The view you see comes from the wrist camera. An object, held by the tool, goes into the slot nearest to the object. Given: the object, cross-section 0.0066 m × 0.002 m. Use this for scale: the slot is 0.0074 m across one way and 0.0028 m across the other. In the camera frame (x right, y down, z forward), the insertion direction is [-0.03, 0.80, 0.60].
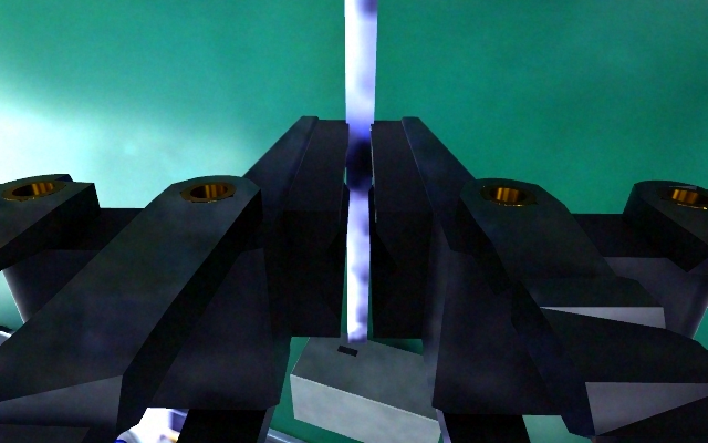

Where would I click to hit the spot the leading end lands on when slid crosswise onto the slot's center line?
[348, 332]
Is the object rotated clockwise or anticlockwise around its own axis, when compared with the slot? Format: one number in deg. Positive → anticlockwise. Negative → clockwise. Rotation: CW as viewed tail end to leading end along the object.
16.1
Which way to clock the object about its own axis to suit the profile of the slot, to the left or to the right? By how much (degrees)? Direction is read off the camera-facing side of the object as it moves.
Left, 16.1 degrees
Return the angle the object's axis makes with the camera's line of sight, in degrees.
38.0 degrees
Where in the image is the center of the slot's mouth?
[347, 350]
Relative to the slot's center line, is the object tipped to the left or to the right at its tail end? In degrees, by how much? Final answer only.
Left, 1.4 degrees
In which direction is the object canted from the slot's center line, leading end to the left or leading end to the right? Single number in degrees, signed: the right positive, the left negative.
1.4
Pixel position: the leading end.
[357, 340]
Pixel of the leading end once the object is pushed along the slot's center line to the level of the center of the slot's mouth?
[356, 359]
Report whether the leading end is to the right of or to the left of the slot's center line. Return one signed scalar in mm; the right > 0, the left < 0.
3
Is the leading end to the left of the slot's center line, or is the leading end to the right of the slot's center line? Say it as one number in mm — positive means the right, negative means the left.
3
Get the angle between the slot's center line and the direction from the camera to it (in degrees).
36.6 degrees
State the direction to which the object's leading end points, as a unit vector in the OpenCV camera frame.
[0.00, 0.80, 0.59]
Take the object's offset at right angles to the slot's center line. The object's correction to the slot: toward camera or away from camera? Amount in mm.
Away from camera, 4 mm.
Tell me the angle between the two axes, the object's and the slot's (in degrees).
1.4 degrees
